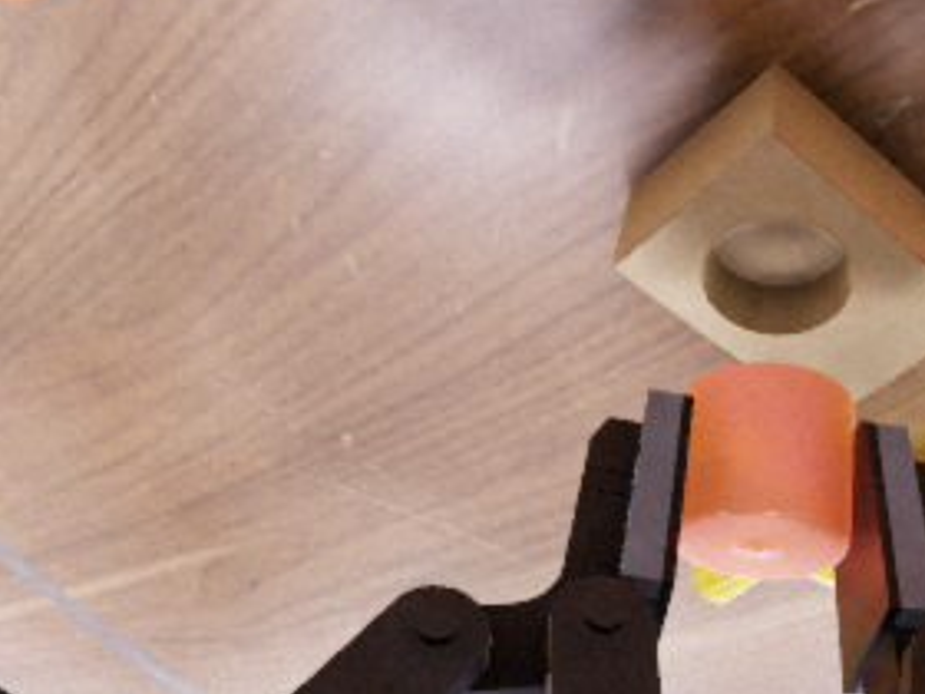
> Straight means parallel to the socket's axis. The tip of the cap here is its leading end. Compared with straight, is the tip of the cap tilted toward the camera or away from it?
The tip is tilted 12° toward the camera.

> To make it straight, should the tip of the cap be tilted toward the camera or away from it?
The tip should be tilted 12° away from the camera.

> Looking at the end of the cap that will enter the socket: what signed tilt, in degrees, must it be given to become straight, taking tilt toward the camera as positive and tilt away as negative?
-12°
